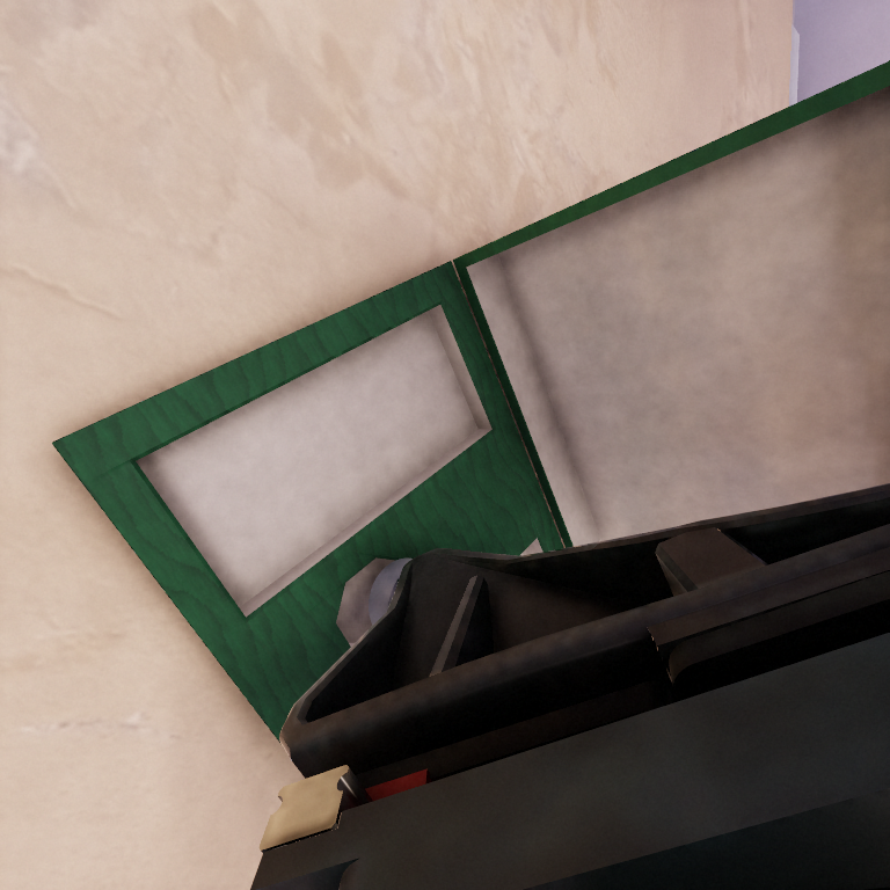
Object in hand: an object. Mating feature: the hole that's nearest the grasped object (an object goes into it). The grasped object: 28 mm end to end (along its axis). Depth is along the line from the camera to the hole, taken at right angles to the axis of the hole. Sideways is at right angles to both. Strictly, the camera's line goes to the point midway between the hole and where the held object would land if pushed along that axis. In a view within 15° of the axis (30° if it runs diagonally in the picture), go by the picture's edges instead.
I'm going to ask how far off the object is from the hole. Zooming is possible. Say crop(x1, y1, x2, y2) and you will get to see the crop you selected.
crop(310, 520, 510, 720)
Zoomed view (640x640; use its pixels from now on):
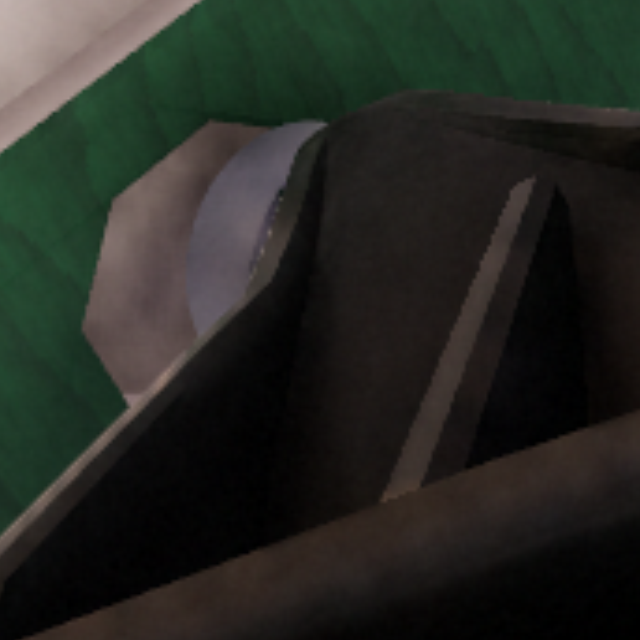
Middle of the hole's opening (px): (232, 276)
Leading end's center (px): (294, 253)
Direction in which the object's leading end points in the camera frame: [-0.64, 0.08, 0.77]
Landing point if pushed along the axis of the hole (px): (282, 246)

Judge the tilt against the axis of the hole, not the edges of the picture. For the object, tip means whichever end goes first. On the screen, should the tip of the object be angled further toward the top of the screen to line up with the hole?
Yes

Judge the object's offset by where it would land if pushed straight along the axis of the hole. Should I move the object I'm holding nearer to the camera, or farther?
I should move it nearer.

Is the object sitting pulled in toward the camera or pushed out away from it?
Pushed out away from the camera, 4 mm.
